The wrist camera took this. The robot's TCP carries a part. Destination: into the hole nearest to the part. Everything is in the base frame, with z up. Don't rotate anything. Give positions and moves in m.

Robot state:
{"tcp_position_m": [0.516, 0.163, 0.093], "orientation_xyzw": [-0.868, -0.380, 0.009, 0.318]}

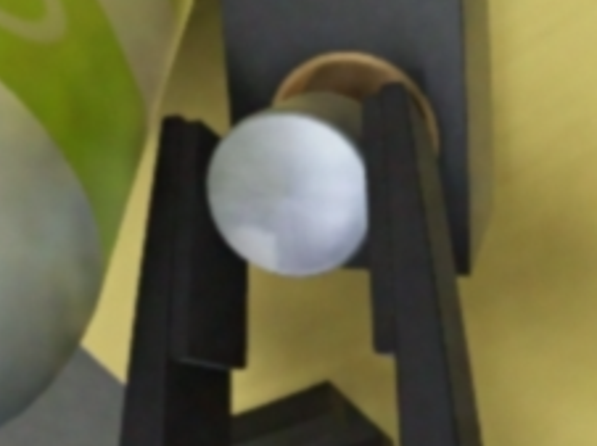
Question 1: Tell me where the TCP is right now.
[0.516, 0.163, 0.093]
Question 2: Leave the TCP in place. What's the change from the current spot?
[0.000, 0.000, 0.000]
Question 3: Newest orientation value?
[-0.868, -0.380, 0.009, 0.318]
